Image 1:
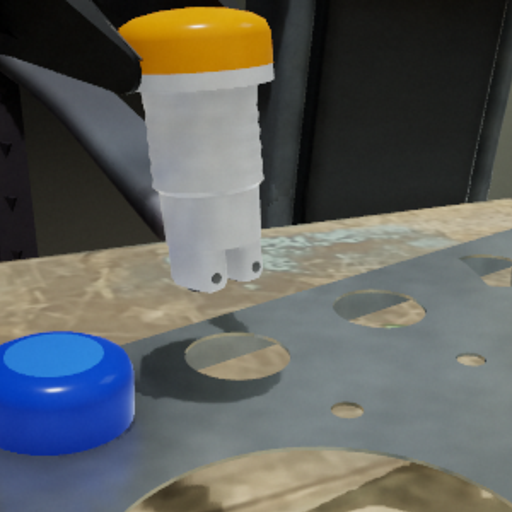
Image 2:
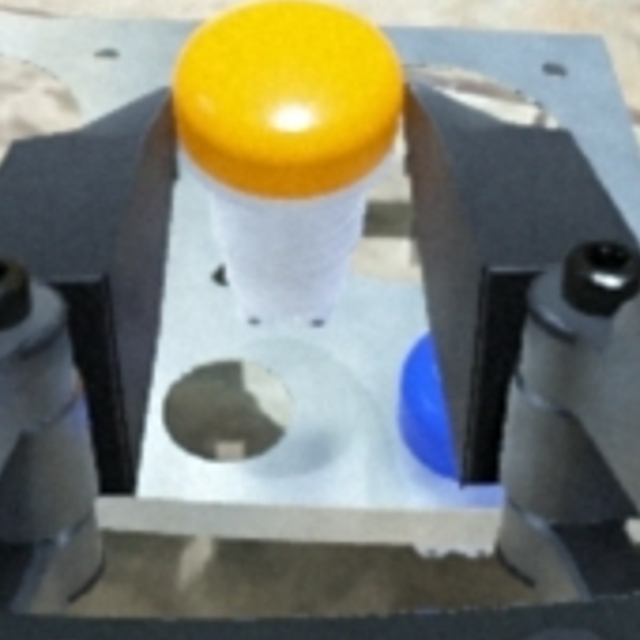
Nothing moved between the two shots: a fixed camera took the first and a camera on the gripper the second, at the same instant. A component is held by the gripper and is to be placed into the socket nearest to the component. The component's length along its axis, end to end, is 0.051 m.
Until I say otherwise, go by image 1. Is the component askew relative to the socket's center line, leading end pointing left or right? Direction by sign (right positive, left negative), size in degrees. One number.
6

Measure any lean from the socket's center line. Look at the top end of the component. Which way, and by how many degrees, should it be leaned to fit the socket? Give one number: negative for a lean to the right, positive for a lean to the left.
-6°

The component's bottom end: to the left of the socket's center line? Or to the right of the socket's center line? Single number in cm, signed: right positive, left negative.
-0.4

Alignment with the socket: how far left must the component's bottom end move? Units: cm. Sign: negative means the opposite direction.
-0.4

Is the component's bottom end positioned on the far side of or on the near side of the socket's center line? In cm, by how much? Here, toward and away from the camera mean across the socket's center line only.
1.0 cm to the near side

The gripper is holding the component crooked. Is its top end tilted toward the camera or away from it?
away

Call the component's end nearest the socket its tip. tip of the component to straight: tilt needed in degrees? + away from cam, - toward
+7°
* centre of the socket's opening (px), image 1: (237, 355)
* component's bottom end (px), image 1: (218, 283)
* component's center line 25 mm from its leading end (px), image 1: (205, 153)
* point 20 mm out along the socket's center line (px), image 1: (240, 265)
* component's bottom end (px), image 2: (287, 300)
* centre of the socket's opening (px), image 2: (226, 408)
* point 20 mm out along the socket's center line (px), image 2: (220, 327)
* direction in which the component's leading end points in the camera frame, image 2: [-0.02, 0.66, 0.76]
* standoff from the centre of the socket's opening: 2.0 cm
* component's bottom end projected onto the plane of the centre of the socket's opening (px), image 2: (287, 384)
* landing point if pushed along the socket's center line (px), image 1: (216, 378)
